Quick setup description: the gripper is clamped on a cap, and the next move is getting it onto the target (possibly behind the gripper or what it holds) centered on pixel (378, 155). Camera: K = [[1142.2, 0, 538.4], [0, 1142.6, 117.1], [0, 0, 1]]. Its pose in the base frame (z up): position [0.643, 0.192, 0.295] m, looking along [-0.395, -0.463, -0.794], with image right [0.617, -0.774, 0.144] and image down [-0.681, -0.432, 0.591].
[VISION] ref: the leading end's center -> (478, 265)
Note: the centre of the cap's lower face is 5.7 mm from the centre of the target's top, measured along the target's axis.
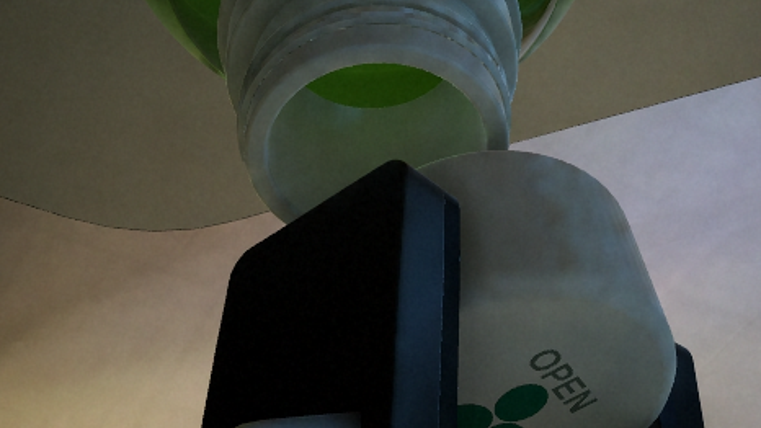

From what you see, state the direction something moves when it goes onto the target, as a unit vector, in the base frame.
[0.00, 0.00, -1.00]
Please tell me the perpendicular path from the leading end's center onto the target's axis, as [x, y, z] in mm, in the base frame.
[2.6, 13.0, 0.0]
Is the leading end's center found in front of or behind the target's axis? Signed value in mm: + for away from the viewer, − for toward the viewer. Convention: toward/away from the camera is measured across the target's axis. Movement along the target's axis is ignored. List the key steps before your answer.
Leading end at (478, 265), target at (378, 155)
Gap along the axis ≈ 5.7 mm
Pushed straight on, it lands at (472, 226)
Its miss has a component of 80.5 px away from the viewer
Scale that way ≈ 7.84 px/mm
Offset = 80.5 / 7.84 = 10.3 mm
Answer: 10.3
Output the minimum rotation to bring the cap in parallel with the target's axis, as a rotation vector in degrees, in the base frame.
[-4, -2, 0]
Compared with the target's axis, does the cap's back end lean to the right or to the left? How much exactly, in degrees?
4° right
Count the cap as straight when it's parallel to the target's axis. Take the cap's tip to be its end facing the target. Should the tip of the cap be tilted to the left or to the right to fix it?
The tip should be tilted to the right.
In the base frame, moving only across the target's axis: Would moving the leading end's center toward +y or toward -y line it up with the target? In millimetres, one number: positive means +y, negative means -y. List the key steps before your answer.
Move to the right ≈ -8.3 mm, along [0.64, -0.77, 0.00]
Move away from the viewer ≈ -10.3 mm, along [-0.77, -0.64, 0.00]
y: -8.3 × -0.77 + -10.3 × -0.64 = 13.0 mm
Answer: 13.0
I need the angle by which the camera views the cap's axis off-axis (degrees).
46
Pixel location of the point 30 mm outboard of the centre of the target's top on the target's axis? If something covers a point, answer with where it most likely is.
(392, 406)
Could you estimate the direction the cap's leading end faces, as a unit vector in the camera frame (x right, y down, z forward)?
[-0.21, -0.60, 0.77]
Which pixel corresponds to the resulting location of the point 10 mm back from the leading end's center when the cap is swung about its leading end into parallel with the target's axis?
(489, 342)
